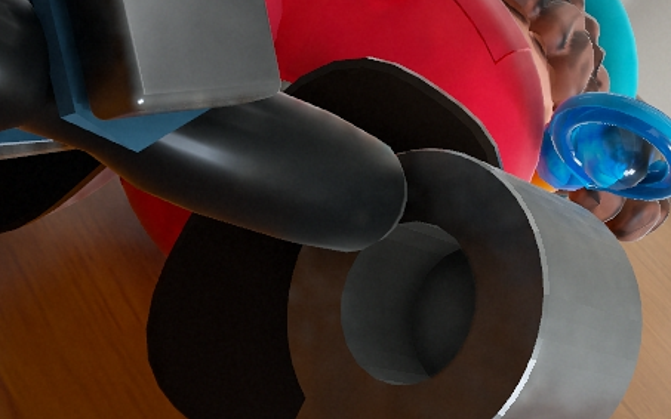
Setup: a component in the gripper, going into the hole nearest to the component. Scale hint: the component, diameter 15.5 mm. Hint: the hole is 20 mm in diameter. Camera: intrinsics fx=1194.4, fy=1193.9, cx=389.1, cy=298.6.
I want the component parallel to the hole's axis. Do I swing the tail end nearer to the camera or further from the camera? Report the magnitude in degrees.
2° further

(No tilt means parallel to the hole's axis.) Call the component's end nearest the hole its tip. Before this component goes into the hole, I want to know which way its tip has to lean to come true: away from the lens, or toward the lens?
Toward the lens

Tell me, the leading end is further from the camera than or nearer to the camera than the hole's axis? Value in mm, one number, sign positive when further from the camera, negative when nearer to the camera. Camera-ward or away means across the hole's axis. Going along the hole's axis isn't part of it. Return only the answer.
8.2

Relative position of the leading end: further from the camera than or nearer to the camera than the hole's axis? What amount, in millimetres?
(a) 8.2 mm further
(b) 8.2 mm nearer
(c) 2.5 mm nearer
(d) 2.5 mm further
a

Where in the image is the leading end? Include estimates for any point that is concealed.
[373, 200]

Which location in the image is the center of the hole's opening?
[405, 302]

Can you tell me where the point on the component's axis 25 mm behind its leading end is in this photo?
[240, 152]

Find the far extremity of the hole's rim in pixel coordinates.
[344, 282]

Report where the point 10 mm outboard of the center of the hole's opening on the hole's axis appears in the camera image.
[355, 290]

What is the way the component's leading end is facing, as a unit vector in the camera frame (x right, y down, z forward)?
[0.56, 0.14, 0.82]

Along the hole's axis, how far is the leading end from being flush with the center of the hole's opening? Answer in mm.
1.5 mm

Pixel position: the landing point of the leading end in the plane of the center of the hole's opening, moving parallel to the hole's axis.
[380, 202]

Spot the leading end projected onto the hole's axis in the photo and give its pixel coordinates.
[398, 300]

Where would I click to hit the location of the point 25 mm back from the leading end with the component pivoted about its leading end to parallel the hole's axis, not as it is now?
[235, 152]
